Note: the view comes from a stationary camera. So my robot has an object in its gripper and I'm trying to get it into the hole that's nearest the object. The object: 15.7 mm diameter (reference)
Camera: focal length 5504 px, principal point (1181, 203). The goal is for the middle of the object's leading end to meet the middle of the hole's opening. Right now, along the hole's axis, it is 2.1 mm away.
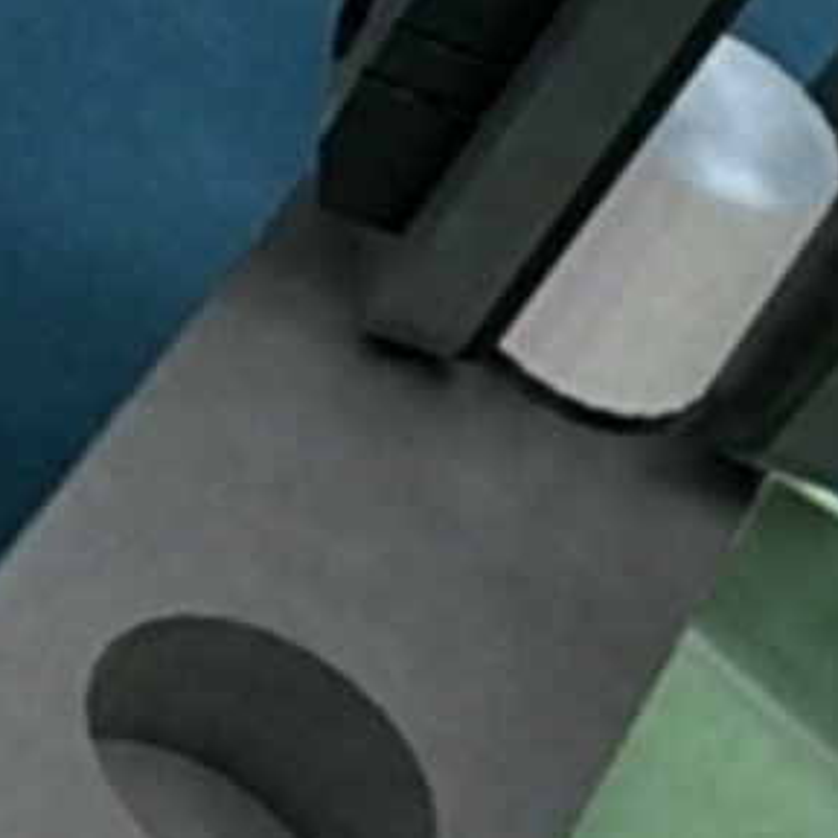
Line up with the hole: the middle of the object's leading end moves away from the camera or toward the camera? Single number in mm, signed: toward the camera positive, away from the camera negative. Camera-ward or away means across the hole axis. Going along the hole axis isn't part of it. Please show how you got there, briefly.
Bottom at (585, 316), hole at (565, 308)
Gap along the axis ≈ 2.1 mm
Pushed straight in, it lands at (566, 341)
Its miss has a component of 25.4 px toward the camera
Scale that way ≈ 9.68 px/mm
Offset = 25.4 / 9.68 = 2.6 mm
Answer: -2.6
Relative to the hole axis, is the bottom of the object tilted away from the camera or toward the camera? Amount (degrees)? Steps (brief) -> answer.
If it were straight, the object would be seen about 57° from end-on
It's seen about 56° from end-on
Its top leans 57 - 56 = 1° toward the camera, so its bottom points away from the camera
Answer: Away, 1 degree
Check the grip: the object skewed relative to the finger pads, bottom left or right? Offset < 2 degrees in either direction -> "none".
none
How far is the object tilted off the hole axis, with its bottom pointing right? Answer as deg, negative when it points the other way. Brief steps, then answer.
Bottom at (585, 316)
10 mm back along its center line: (667, 191)
If it were straight, that would be at (676, 195)
The difference has a component of 9.7 px left
At about 18.06 px/mm, that's 9.7 / 18.06 = 0.5 mm
Its top leans asin(0.5 / 10) = 3° that way, so its bottom points right
Answer: 3
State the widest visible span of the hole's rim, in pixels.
342 px
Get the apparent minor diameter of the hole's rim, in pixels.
186 px
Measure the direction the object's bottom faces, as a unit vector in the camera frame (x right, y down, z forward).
[-0.51, 0.70, 0.50]
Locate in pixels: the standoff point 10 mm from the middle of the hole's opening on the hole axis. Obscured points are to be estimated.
(655, 189)
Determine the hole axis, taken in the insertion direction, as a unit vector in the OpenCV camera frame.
[-0.56, 0.68, 0.47]
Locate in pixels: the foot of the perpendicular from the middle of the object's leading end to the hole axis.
(584, 283)
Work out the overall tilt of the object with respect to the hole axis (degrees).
3 degrees
